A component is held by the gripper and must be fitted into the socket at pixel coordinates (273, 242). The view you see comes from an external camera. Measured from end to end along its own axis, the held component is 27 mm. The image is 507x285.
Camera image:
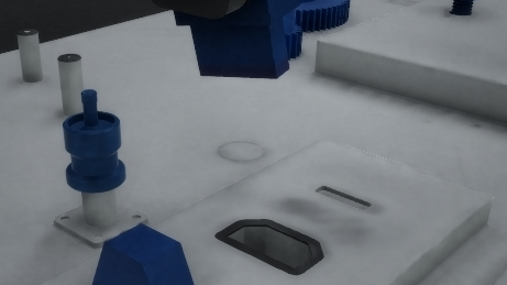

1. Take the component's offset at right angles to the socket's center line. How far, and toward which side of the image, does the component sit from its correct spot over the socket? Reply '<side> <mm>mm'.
left 7.1mm

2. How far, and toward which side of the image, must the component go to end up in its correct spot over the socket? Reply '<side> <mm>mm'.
right 7.1mm

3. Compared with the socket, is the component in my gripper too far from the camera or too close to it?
It's too far from the camera.

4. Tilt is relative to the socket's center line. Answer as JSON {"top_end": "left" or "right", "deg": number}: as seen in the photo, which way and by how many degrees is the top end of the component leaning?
{"top_end": "left", "deg": 11}
